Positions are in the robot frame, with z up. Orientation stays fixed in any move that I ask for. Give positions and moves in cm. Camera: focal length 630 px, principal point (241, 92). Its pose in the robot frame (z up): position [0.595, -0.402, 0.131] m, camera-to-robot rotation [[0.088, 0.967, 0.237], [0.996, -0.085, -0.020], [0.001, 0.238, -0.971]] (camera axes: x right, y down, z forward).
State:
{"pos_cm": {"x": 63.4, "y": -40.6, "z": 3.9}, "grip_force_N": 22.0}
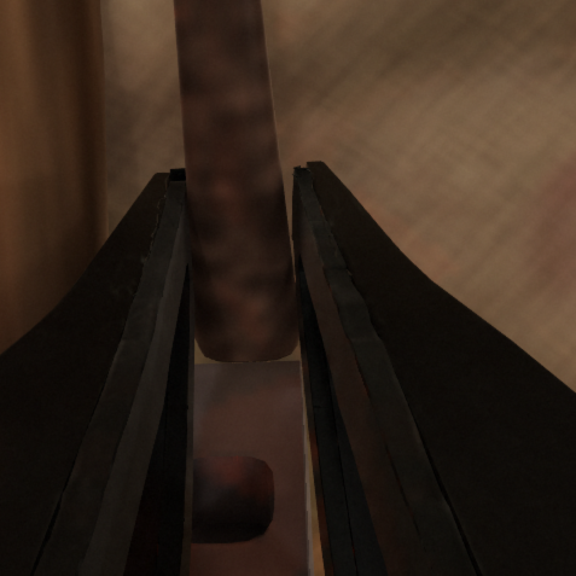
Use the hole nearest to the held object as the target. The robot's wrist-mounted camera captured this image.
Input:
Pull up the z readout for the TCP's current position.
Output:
3.9

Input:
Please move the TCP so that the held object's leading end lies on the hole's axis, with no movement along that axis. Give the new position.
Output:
{"x": 63.4, "y": -41.4, "z": 3.8}
